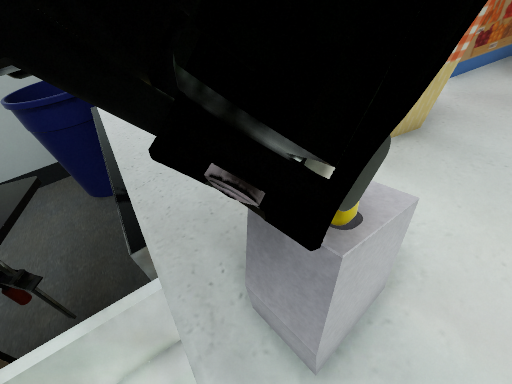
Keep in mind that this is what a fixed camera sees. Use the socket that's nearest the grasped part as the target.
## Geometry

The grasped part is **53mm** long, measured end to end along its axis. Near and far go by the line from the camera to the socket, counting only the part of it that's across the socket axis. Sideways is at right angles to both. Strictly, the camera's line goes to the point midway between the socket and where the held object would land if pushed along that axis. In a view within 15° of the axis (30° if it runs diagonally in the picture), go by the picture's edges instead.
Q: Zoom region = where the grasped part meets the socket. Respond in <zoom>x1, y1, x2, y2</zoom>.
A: <zoom>300, 160, 410, 270</zoom>
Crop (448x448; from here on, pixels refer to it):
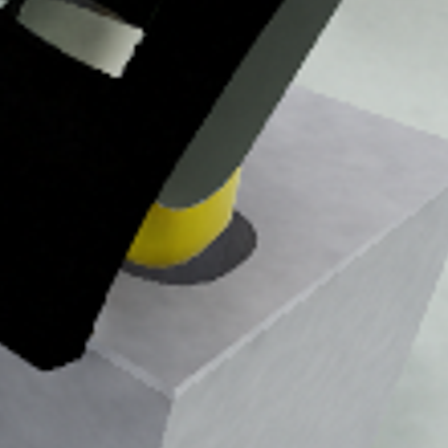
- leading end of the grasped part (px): [141, 226]
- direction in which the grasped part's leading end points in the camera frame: [0.05, 0.84, 0.54]
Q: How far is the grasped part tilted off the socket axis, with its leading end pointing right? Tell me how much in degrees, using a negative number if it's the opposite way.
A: 3
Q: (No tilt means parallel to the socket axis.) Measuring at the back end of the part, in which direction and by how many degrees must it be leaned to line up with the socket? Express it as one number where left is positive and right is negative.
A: -3°
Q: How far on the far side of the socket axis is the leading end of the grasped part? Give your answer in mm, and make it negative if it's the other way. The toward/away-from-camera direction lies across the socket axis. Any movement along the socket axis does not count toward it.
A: -2.1
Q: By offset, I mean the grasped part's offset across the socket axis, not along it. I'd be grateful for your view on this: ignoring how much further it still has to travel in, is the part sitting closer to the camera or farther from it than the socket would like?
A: closer
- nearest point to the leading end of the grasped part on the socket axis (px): [150, 215]
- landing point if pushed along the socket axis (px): [140, 230]
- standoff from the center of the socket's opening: 0.4 mm
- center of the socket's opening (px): [149, 220]
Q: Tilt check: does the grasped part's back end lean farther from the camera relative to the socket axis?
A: no
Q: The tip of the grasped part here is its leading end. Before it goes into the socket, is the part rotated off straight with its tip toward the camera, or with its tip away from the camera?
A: It's rotated with its tip away from the camera.
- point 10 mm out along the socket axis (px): [173, 112]
